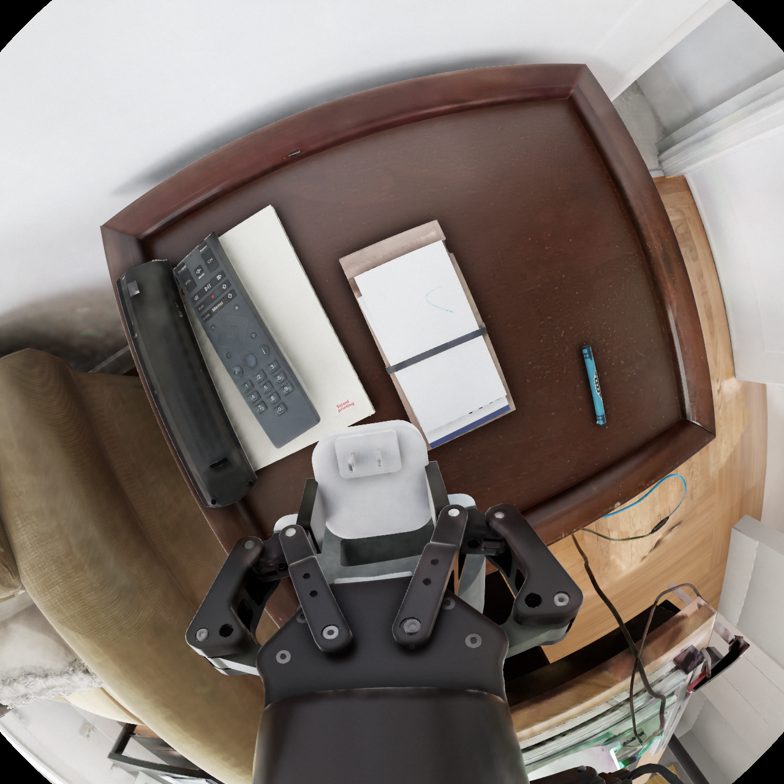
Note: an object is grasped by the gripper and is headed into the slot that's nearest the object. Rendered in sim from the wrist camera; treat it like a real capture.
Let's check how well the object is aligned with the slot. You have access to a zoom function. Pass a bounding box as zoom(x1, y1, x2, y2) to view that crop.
zoom(310, 400, 510, 600)
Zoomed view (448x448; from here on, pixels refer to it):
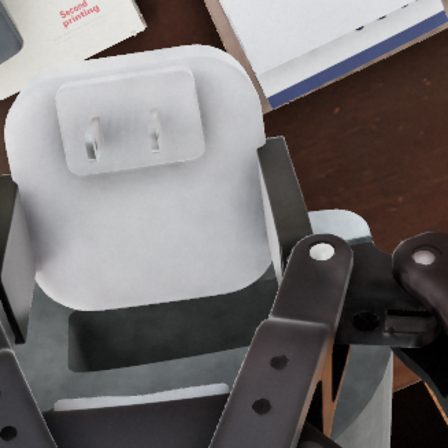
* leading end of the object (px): x=160, y=286
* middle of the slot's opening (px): x=184, y=325
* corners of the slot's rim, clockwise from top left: x=68, y=311, x=293, y=274, x=311, y=335, x=66, y=374
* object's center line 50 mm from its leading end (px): x=128, y=100
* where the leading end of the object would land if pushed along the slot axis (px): x=168, y=320
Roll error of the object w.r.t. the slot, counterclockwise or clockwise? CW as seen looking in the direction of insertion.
clockwise
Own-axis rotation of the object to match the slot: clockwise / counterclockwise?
counterclockwise
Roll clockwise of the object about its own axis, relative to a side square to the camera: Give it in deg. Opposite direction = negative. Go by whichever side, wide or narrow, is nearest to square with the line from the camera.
+5
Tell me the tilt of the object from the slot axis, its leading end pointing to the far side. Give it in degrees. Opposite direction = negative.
-14
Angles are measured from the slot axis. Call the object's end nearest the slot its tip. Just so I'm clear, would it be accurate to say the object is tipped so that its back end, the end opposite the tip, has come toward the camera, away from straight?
No
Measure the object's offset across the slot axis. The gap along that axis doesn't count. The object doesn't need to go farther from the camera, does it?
No, it doesn't.
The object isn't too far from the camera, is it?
Yes, it is.
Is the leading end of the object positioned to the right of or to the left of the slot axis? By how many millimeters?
left, 3.8 mm
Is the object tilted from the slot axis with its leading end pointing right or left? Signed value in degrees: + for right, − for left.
-3
